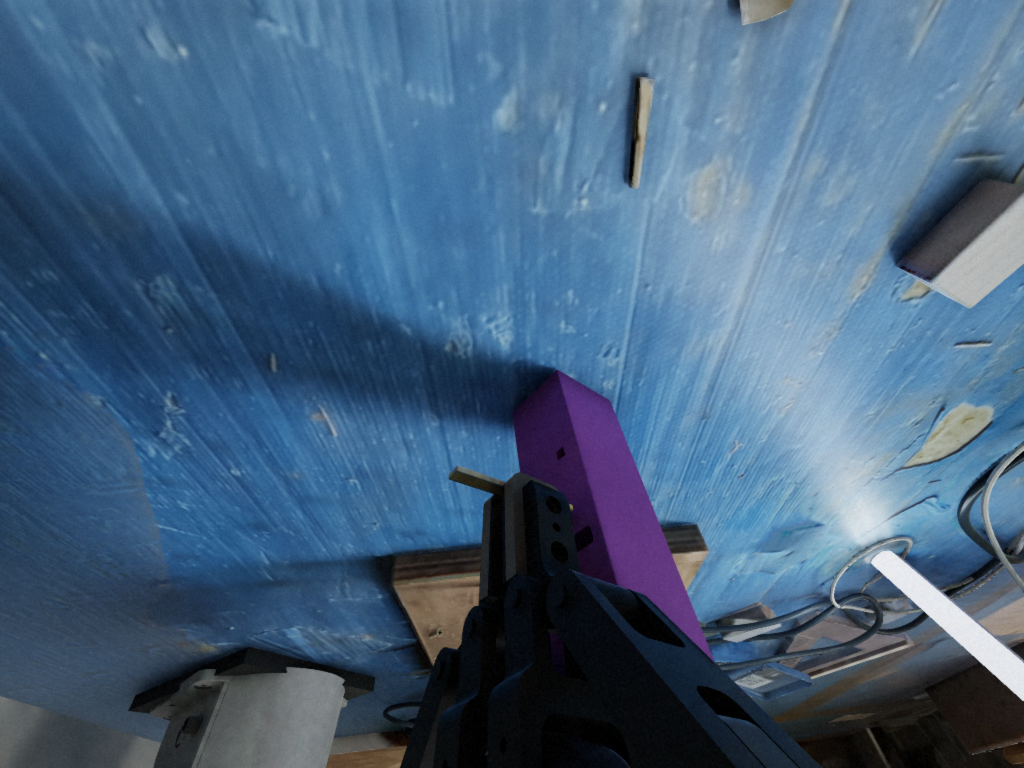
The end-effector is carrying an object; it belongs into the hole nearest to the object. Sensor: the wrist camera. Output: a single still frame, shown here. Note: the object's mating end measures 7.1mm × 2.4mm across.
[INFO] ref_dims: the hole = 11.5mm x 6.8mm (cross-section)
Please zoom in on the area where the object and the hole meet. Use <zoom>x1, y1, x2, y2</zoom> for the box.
<zoom>500, 470, 630, 600</zoom>
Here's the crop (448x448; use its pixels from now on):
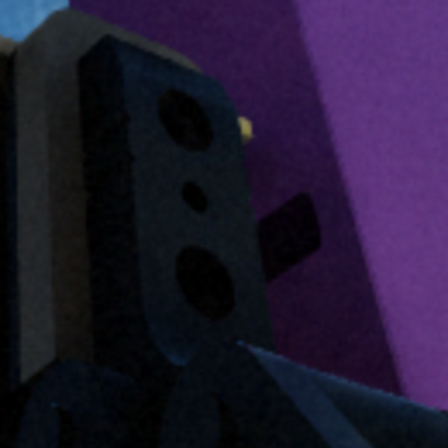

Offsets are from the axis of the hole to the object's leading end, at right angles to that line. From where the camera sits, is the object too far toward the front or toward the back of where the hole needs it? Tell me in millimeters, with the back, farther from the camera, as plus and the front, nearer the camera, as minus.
+8.5 mm

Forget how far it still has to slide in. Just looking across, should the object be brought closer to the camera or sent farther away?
closer

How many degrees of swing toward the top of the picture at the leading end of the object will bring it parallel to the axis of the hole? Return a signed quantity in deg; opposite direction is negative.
-1.8

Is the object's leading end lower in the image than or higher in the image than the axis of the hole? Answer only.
Higher

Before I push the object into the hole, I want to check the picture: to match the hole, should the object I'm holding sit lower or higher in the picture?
lower

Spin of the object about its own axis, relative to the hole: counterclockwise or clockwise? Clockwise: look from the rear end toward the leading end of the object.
Clockwise

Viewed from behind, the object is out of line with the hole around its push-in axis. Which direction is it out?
Clockwise

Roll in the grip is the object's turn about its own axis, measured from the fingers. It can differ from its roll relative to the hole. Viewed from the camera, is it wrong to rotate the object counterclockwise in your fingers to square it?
No

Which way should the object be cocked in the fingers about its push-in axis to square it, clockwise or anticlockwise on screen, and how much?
anticlockwise, 8.2°
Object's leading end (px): (239, 142)
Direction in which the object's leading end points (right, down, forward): [0.83, 0.38, 0.41]
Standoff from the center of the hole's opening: 1.7 mm
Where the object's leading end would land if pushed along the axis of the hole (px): (249, 146)
